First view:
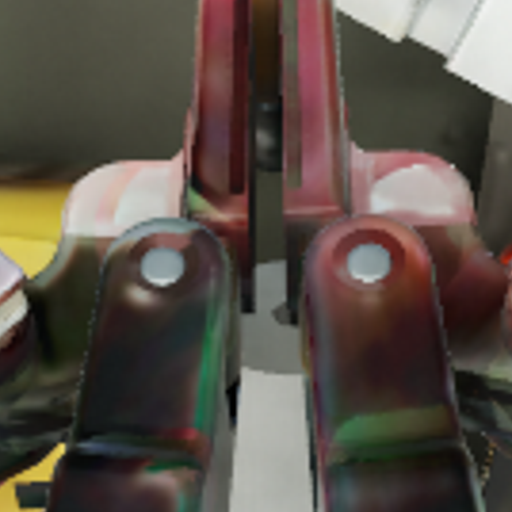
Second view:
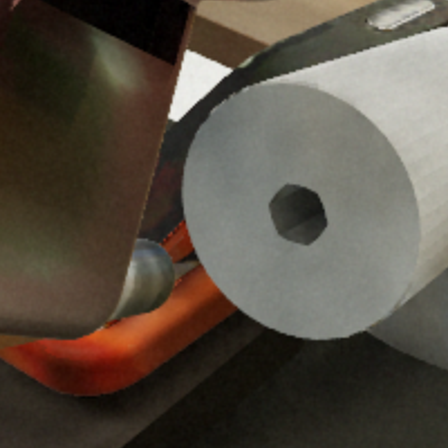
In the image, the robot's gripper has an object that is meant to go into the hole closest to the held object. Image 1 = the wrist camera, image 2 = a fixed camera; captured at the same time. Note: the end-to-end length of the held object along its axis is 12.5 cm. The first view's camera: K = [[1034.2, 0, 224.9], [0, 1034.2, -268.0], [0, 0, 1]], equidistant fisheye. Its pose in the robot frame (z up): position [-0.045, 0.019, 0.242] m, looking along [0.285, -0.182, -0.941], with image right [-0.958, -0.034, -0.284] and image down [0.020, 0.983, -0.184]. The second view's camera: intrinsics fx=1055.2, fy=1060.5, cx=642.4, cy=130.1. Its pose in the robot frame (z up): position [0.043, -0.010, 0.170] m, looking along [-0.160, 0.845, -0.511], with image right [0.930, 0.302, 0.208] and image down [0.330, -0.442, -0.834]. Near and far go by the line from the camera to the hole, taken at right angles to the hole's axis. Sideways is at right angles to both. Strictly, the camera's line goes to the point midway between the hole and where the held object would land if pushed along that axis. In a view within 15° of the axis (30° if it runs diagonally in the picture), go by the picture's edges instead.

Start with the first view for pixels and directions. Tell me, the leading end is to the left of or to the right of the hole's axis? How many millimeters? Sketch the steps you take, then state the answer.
Leading end at [273, 160], hole at [297, 313]
Gap along the axis ≈ 30.0 mm
Pushed straight in, it lands at [277, 327]
Its miss has a component of 20.0 px to the left
Scale that way ≈ 6.52 px/mm
Offset = 20.0 / 6.52 = 3.1 mm
Final answer: Left, 3.1 mm

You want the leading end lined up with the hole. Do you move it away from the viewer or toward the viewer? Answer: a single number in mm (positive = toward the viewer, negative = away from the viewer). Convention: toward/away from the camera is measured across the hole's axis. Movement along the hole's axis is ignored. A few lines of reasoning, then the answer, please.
The first view: leading end at [273, 160], hole at [297, 313]
The second view: leading end at [147, 275], hole at [298, 214]
Let g be the gap along the axis, d the offset away from the first view's camera, and s the offset to the right in the first view
s ≈ -3.1 mm
In the first view it looks 22.2 mm out along the axis: 0.81 g + 0.58 d + 0.01 s = 22.2
In the second view it looks -1.6 mm across the axis (down is positive): 0.85 d - 0.52 s = -1.6
Solving: g = 30.2 mm, d = -3.8 mm
Final answer: -3.8

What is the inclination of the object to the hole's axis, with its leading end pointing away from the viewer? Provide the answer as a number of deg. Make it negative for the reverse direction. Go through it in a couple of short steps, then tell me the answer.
If it were straight, the object would be seen about 63° from end-on
It's seen about 49° from end-on
Its back end leans 63 - 49 = 14° toward the viewer, so its leading end points away from the viewer
Final answer: 14
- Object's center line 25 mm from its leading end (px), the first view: [268, 15]
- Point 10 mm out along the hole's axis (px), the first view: [296, 261]
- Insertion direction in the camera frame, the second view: [0.24, -0.22, 0.95]
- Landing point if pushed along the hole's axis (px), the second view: [320, 187]

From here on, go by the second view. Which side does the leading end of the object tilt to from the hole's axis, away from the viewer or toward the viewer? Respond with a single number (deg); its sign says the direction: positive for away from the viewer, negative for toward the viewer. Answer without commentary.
7

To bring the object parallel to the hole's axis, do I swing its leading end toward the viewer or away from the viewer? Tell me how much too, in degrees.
Toward, 7 degrees
